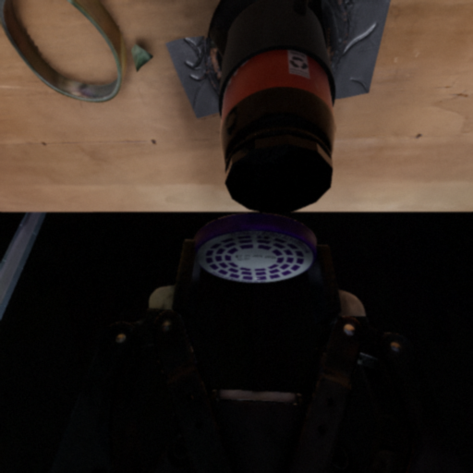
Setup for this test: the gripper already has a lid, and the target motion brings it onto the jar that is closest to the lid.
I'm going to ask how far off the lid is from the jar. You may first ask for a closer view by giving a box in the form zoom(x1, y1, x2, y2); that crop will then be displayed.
zoom(140, 120, 380, 360)
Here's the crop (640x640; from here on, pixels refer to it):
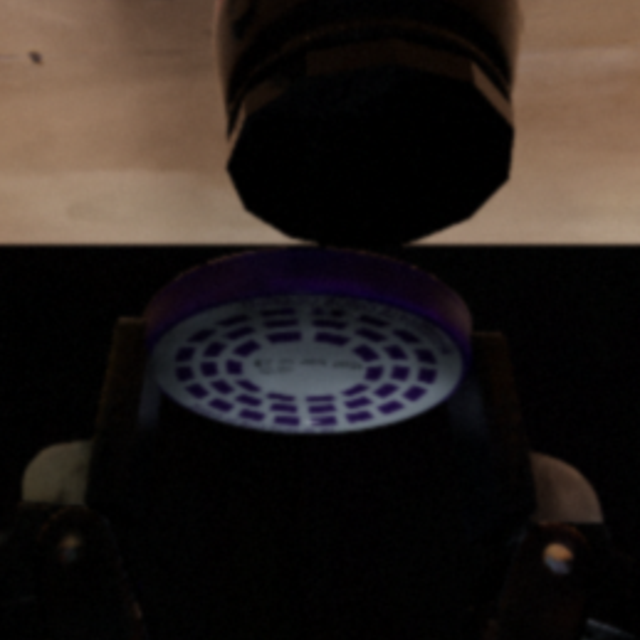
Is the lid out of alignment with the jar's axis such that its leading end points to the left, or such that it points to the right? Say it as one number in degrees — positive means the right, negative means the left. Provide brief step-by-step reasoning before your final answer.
Leading end at [304, 340]
10 mm back along its center line: [304, 383]
If it were straight, that would be at [303, 384]
The difference has a component of 0.5 px to the right
At about 4.95 px/mm, that's 0.5 / 4.95 = 0.1 mm
Its back end leans asin(0.1 / 10) = 1° that way, so its leading end points to the left
Answer: -1
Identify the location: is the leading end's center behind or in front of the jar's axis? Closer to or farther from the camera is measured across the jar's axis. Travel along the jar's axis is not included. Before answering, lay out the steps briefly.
Leading end at [304, 340], jar at [367, 173]
Gap along the axis ≈ 33.8 mm
Pushed straight on, it lands at [305, 208]
Its miss has a component of 32.5 px away from the viewer
Scale that way ≈ 2.74 px/mm
Offset = 32.5 / 2.74 = 11.9 mm
Answer: behind
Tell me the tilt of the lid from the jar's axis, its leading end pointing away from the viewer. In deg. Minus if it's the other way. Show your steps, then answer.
Leading end at [304, 340]
10 mm back along its center line: [304, 383]
If it were straight, that would be at [303, 384]
The difference has a component of 1.0 px toward the viewer
At about 1.81 px/mm, that's 1.0 / 1.81 = 0.6 mm
Its back end leans asin(0.6 / 10) = 3° that way, so its leading end points away from the viewer
Answer: 3
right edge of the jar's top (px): [513, 168]
